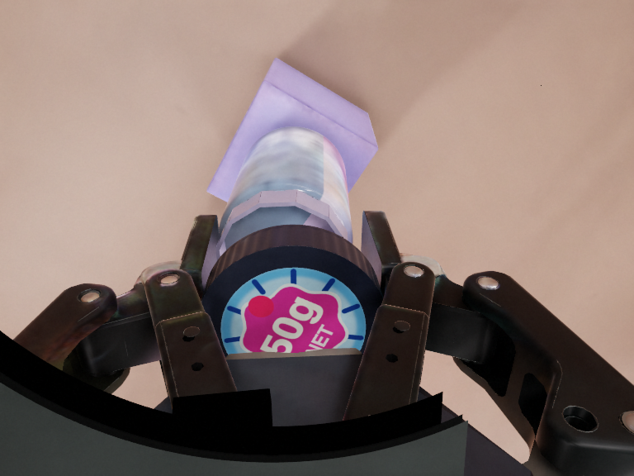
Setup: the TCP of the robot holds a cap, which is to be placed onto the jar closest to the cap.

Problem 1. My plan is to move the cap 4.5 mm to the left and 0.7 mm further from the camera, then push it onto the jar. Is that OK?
No. Tilt the cap's tail end 3° to the left and 4° further from the camera, pivoting on its leading end. Then make that move, and push it straight on.
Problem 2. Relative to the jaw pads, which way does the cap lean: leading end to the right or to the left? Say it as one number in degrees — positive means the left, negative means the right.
-1
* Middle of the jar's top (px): (283, 262)
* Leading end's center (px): (293, 304)
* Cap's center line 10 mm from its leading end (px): (293, 323)
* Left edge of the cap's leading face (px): (204, 297)
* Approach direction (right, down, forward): [0.01, -0.49, 0.87]
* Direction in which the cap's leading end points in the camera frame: [-0.04, -0.42, 0.90]
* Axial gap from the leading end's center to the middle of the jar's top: 23.7 mm
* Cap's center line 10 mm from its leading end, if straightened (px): (291, 325)
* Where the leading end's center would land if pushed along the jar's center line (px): (296, 262)
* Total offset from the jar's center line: 4.6 mm
